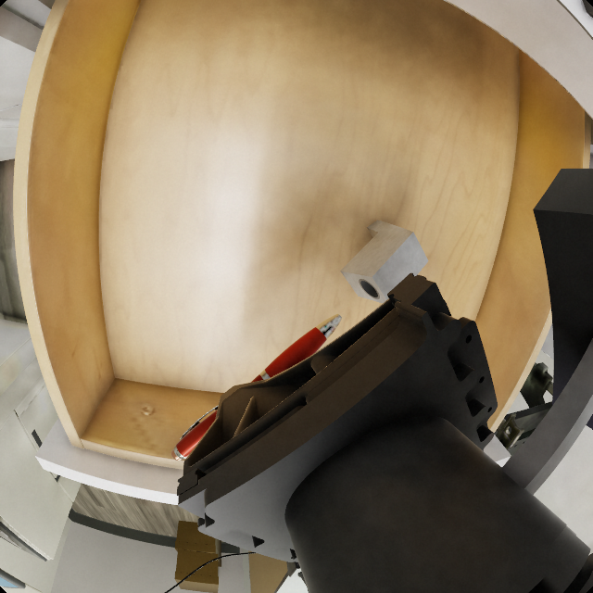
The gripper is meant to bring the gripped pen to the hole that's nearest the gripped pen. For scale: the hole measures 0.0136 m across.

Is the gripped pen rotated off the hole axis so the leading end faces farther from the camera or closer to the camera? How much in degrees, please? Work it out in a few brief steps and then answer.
If it were straight, the gripped pen would be seen about 77° from end-on
It's seen about 78° from end-on
Its back end leans 78 - 77 = 1° farther from the camera, so its leading end points closer to the camera
Answer: Closer, 1°

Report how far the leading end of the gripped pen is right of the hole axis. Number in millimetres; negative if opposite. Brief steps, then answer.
Leading end at (340, 315), hole at (369, 289)
Gap along the axis ≈ 23.3 mm
Pushed straight in, it lands at (365, 288)
Its miss has a component of 2.7 px left
Scale that way ≈ 1.66 px/mm
Offset = 2.7 / 1.66 = 1.6 mm
Answer: -1.6

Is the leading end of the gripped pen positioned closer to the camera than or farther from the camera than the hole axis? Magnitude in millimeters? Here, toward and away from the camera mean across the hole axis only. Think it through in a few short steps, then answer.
Leading end at (340, 315), hole at (369, 289)
Gap along the axis ≈ 23.3 mm
Pushed straight in, it lands at (365, 288)
Its miss has a component of 2.0 px farther from the camera
Scale that way ≈ 0.59 px/mm
Offset = 2.0 / 0.59 = 3.4 mm
Answer: Farther, 3.4 mm
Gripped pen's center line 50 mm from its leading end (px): (275, 373)
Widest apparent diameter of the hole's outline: 23 px
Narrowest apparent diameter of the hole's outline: 8 px
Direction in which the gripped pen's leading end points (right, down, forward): [0.75, -0.65, 0.14]
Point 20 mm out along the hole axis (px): (346, 312)
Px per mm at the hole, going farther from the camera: 0.6
